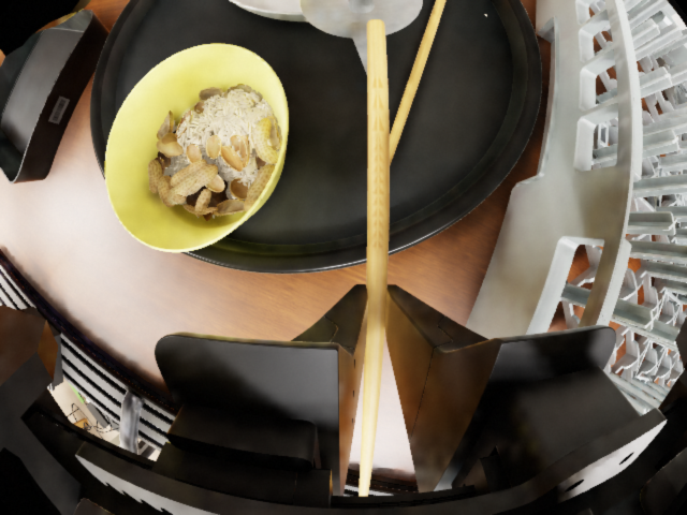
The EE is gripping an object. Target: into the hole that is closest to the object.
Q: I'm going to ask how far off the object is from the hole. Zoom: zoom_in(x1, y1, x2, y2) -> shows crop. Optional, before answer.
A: zoom_in(300, 0, 410, 110)
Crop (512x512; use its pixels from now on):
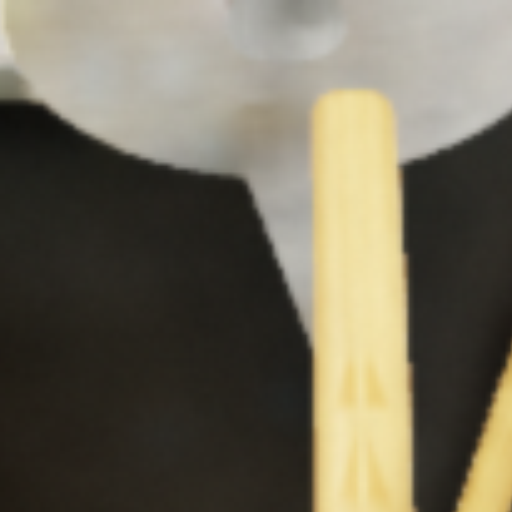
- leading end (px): [352, 105]
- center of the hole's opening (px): [285, 25]
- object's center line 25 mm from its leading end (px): [361, 353]
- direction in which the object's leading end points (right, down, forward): [0.00, -0.98, -0.18]
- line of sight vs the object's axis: 54°
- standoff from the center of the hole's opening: 10 mm
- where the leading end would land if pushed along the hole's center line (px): [345, 24]
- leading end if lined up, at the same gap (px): [291, 106]
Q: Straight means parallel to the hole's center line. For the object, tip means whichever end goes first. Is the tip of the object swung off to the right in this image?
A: Yes.
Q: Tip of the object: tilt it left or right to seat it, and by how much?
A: Left by 2°
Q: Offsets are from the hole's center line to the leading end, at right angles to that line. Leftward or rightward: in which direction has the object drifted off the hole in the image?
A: Rightward
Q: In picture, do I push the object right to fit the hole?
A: No
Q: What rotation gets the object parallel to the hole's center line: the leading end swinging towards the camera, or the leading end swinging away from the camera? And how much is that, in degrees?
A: away, 5°
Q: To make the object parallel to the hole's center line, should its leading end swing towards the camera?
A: no
